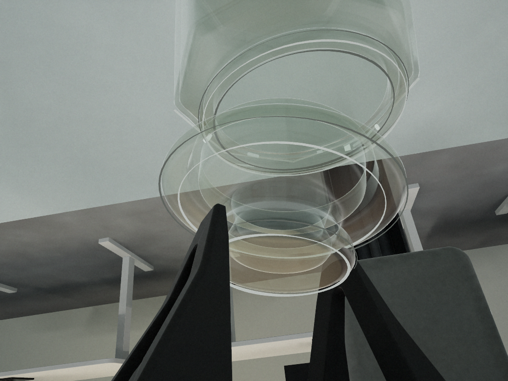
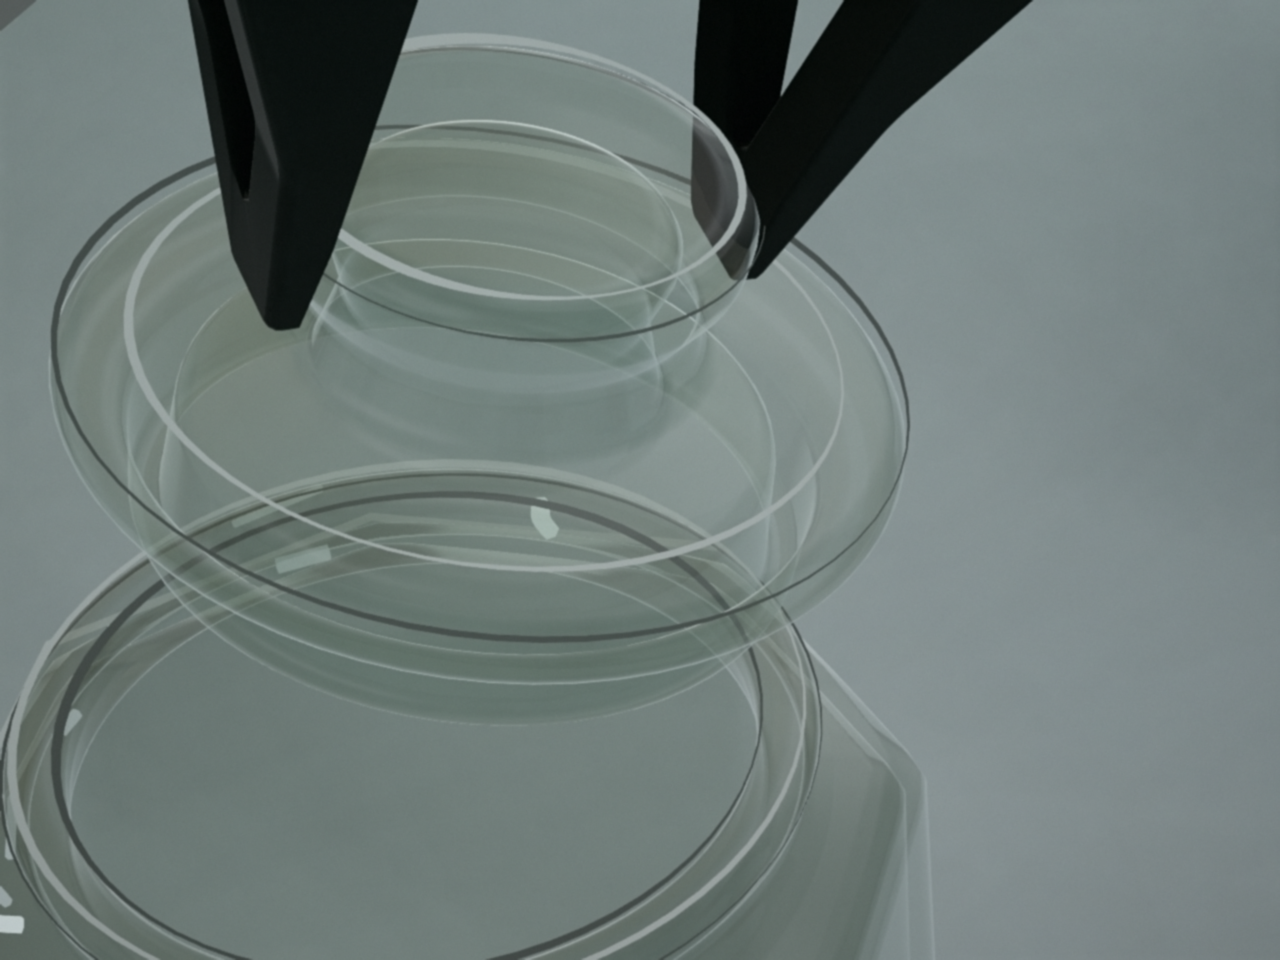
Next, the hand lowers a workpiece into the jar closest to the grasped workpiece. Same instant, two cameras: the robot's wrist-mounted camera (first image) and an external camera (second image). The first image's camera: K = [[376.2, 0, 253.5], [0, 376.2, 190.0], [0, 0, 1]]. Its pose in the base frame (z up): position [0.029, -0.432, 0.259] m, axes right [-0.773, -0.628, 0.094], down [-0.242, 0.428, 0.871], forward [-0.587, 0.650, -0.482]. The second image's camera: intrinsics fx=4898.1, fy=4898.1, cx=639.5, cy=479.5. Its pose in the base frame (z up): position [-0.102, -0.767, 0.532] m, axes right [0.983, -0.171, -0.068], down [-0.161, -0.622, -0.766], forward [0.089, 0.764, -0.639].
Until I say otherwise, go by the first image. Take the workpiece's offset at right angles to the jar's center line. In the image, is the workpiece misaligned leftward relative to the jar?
Yes
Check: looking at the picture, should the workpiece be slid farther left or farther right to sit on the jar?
Farther right
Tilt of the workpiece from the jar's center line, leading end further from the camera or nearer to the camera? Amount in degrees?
further, 9 degrees
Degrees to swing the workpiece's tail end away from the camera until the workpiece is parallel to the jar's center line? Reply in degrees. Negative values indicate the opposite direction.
9
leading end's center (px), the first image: [281, 165]
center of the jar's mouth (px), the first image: [302, 122]
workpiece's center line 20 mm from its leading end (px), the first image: [280, 203]
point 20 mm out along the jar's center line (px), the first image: [309, 157]
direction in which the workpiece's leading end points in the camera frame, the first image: [0.08, -0.81, 0.58]
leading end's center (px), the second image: [463, 515]
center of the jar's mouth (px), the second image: [412, 721]
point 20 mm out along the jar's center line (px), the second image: [394, 591]
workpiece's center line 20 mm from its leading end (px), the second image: [483, 374]
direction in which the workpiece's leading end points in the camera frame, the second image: [-0.13, 0.79, 0.59]
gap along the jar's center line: 22.3 mm
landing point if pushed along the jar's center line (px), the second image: [480, 660]
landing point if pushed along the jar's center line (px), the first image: [275, 124]
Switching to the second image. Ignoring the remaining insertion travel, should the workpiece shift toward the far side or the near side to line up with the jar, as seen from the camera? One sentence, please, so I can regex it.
It should shift toward the near side.
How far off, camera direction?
9.0 mm too far from the camera.
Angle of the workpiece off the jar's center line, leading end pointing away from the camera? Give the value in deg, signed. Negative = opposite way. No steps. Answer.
-2
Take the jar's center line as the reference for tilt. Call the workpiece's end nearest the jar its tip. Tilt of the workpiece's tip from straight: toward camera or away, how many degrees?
Toward, 2°
